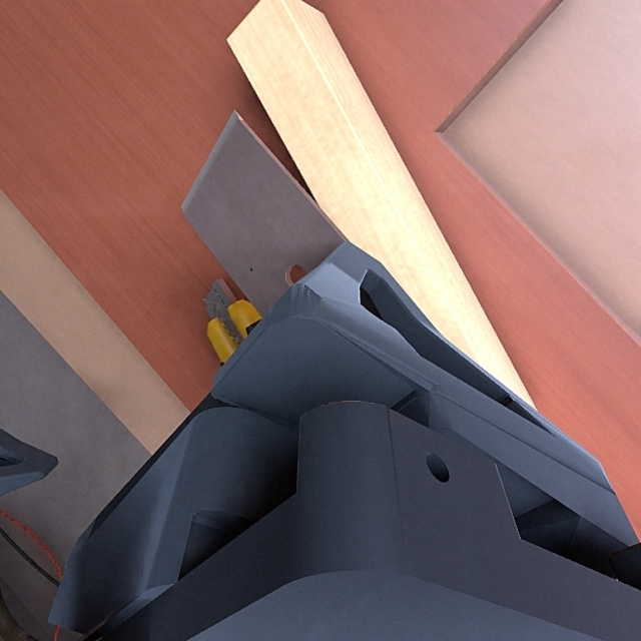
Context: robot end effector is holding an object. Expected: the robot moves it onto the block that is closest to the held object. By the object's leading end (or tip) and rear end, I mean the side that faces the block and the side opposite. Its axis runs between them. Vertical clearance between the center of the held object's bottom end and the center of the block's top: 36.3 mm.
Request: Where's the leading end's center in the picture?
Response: [352, 339]
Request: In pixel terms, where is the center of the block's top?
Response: [421, 325]
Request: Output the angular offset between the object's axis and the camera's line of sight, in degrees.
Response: 31.5°
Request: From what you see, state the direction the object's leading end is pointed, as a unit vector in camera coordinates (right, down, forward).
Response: [0.53, -0.20, 0.83]
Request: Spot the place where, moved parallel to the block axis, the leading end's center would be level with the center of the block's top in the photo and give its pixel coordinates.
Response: [388, 307]
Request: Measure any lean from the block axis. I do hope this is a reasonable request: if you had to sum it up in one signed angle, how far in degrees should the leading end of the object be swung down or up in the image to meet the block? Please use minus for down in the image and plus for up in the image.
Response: +6.1°
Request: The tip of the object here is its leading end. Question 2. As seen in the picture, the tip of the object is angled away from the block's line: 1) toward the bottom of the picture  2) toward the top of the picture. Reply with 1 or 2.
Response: 1
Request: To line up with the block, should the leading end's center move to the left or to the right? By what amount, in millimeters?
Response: right, 13.1 mm
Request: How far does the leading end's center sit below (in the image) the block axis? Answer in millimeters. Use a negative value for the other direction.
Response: -5.5
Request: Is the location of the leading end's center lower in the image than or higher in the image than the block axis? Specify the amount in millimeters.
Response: higher, 5.5 mm
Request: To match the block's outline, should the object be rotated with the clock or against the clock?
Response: with
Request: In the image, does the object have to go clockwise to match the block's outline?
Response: Yes.
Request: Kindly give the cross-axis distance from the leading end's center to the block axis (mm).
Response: 14.2 mm
